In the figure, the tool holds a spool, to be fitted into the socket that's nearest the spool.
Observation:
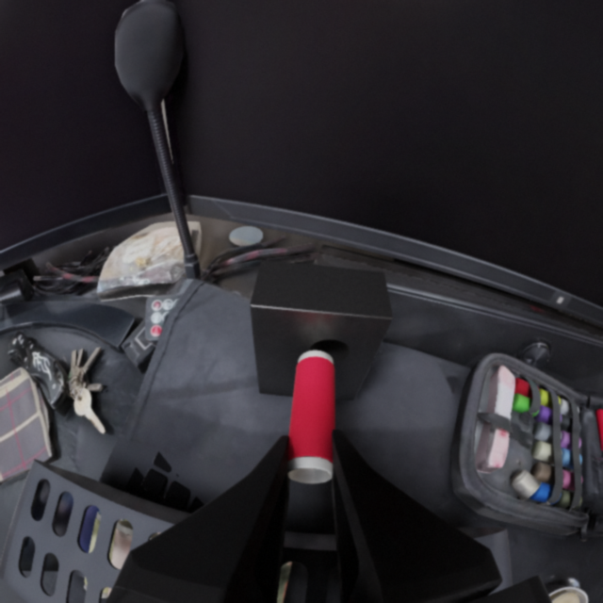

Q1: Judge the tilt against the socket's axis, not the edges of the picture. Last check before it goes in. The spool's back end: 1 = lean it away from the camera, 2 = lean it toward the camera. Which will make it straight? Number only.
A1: 1
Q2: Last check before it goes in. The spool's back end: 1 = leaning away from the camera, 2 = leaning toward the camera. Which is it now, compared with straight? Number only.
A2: 2
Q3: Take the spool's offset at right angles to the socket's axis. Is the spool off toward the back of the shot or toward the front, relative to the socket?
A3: Toward the front
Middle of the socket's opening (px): (329, 351)
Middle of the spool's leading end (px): (315, 362)
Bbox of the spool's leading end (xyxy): [298, 349, 333, 373]
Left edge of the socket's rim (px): (309, 351)
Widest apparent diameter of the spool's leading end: 36 px
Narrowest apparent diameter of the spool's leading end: 24 px
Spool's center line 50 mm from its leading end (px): (310, 458)
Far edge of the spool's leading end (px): (315, 373)
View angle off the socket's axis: 56°
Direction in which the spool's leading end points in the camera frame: [0.07, -0.57, 0.82]
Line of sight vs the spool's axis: 46°
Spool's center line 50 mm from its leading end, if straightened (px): (310, 466)
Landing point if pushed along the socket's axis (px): (316, 345)
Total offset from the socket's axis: 8.6 mm
